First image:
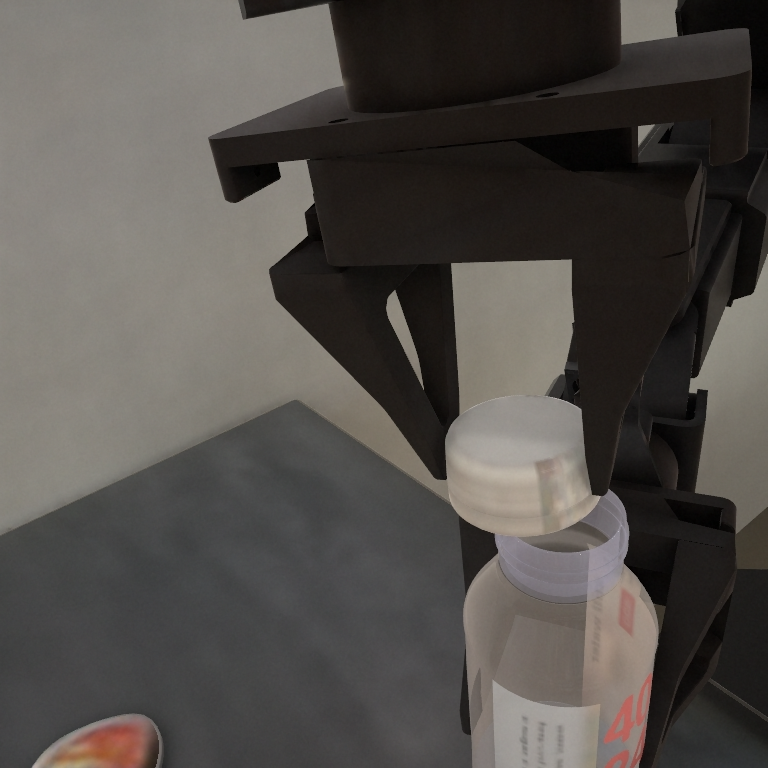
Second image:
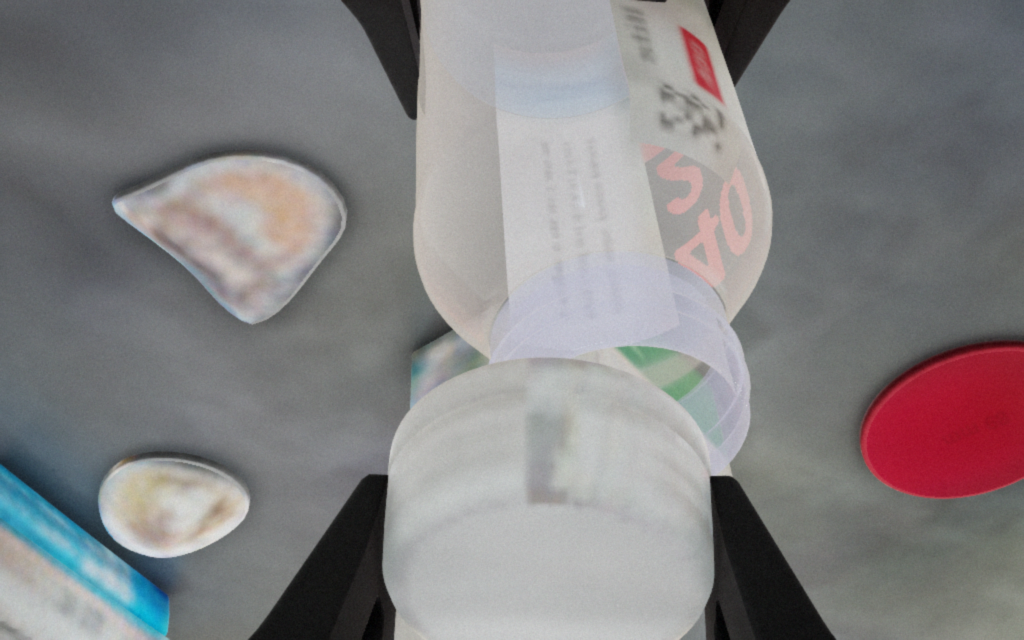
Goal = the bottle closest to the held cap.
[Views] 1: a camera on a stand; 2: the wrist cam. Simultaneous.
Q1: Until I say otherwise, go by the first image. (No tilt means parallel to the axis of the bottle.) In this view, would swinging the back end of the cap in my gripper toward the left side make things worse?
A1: Yes

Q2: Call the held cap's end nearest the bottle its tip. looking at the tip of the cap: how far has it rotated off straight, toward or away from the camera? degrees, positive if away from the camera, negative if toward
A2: -2°

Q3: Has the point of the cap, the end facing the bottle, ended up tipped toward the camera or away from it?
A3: Toward the camera

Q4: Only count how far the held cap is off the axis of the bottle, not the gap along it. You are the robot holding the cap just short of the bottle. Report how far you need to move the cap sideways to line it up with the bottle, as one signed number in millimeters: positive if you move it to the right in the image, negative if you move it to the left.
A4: +10.0 mm

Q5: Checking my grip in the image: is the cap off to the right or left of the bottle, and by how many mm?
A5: Left, 10.0 mm

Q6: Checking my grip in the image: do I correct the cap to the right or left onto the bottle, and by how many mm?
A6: Right, 10.0 mm

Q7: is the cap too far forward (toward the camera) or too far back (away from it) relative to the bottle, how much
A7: too far back, 2.2 mm

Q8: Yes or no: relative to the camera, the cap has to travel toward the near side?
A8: Yes

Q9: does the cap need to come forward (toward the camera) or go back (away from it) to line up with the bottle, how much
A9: forward, 2.2 mm
